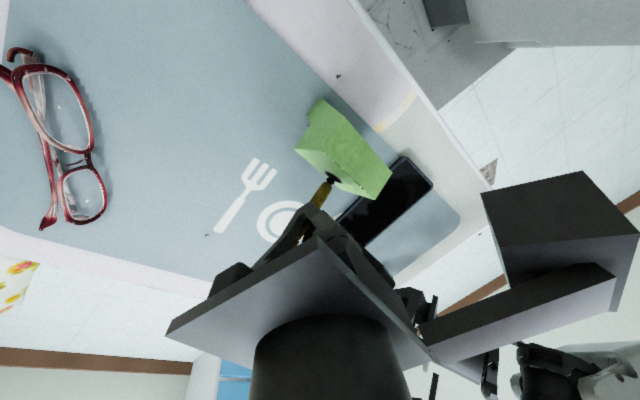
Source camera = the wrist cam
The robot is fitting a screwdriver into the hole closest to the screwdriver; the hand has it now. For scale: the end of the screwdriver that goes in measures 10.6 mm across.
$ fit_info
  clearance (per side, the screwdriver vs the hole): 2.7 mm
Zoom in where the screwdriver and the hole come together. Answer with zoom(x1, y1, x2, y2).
zoom(280, 130, 380, 230)
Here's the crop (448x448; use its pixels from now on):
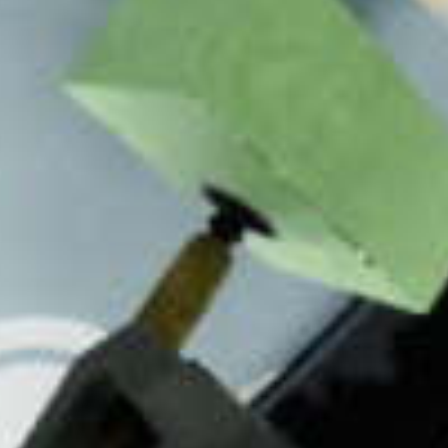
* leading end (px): [228, 224]
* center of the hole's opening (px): [238, 212]
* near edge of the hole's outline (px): [243, 204]
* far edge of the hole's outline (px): [233, 219]
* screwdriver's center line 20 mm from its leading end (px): [180, 299]
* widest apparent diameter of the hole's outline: 84 px
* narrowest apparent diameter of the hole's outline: 19 px
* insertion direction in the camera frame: [0.55, -0.83, 0.10]
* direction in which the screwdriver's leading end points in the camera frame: [0.49, -0.75, 0.45]
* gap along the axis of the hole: 1.2 mm
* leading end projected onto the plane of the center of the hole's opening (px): [231, 219]

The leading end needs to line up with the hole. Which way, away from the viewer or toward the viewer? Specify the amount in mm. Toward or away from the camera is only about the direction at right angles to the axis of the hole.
Hard to tell from this view: somewhere between 23.0 mm toward and 7.0 mm toward. A closer look or another angle would help.

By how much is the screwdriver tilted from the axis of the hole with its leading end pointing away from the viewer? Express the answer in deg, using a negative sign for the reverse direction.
+21

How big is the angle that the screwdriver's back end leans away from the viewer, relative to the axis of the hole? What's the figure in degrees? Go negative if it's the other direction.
-21
